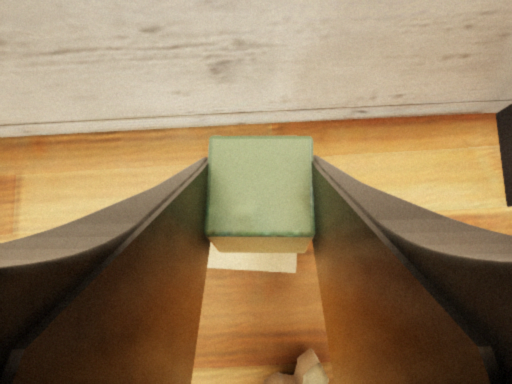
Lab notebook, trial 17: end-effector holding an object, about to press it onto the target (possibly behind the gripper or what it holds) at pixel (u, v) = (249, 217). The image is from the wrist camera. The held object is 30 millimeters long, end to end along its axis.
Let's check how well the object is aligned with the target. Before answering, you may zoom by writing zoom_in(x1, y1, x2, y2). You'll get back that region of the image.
zoom_in(170, 100, 420, 350)
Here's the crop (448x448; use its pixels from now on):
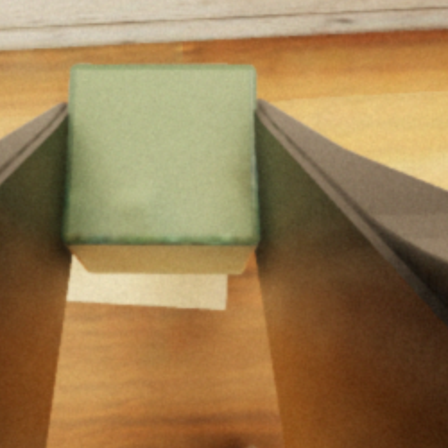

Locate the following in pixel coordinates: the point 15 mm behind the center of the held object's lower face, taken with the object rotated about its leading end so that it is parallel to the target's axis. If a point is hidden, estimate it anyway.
x=165, y=187

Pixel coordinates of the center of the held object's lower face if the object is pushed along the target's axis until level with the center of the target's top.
x=166, y=215

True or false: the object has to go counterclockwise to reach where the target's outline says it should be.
False.

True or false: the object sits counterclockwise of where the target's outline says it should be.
True.

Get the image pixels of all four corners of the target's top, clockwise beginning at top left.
x=59, y=115, x=234, y=122, x=228, y=309, x=45, y=300

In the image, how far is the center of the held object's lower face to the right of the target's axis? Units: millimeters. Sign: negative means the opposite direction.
+6

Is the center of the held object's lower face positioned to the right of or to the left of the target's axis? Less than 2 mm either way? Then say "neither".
Right

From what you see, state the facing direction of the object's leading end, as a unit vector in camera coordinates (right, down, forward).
[0.03, 0.29, 0.96]

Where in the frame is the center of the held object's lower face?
x=165, y=198

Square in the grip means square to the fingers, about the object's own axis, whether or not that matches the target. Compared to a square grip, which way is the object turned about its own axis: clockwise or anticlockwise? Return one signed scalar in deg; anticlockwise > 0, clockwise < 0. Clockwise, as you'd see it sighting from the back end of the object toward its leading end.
-1

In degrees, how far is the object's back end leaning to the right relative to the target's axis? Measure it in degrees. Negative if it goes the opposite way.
-1

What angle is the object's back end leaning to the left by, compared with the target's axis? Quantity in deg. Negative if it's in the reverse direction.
+1

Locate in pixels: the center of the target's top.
x=141, y=209

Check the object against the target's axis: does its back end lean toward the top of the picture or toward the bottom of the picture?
Up

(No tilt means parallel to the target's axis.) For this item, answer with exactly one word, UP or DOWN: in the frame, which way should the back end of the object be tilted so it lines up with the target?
DOWN

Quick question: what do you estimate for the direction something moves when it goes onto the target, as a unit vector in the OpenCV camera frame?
[0.02, 0.18, 0.98]

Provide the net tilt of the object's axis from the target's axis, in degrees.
7

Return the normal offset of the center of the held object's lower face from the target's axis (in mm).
6
